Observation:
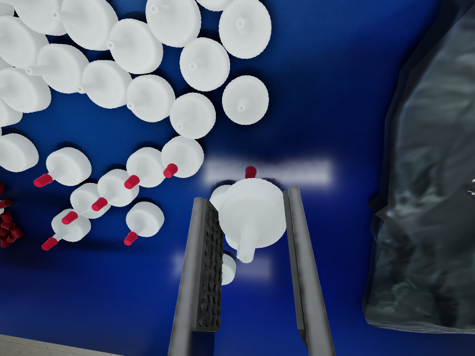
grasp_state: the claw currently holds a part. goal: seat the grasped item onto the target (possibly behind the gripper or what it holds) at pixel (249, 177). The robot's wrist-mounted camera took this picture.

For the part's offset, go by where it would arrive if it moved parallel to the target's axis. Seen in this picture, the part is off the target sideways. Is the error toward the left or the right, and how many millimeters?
Toward the right, 4.8 mm
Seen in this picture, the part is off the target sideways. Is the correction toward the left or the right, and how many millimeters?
Toward the left, 4.8 mm
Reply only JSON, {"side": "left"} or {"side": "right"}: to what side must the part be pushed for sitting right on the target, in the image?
{"side": "left"}
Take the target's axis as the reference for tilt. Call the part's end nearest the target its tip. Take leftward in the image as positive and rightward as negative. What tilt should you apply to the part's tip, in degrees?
2°
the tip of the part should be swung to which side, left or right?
left
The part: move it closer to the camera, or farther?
Farther
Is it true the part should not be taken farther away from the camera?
No
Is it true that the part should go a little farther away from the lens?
Yes
